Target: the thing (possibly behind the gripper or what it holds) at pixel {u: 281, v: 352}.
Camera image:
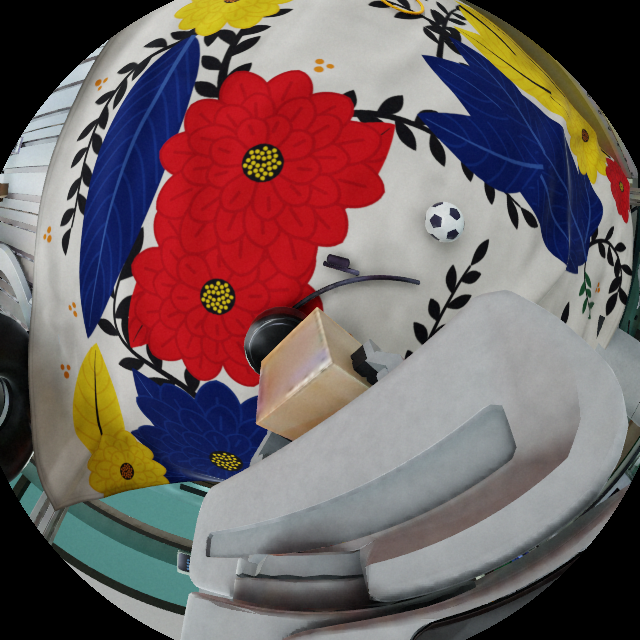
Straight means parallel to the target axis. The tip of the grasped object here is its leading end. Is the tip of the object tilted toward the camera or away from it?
toward
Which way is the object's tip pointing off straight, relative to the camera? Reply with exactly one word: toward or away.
toward
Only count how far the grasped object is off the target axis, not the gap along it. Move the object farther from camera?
Yes
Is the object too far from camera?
No
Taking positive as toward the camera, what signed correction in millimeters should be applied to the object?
-1.4 mm
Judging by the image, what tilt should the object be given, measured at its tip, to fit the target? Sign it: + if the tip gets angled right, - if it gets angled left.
2°
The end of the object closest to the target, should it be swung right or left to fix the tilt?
It should be swung right.
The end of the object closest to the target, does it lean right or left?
It leans left.
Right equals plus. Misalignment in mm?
27.4 mm
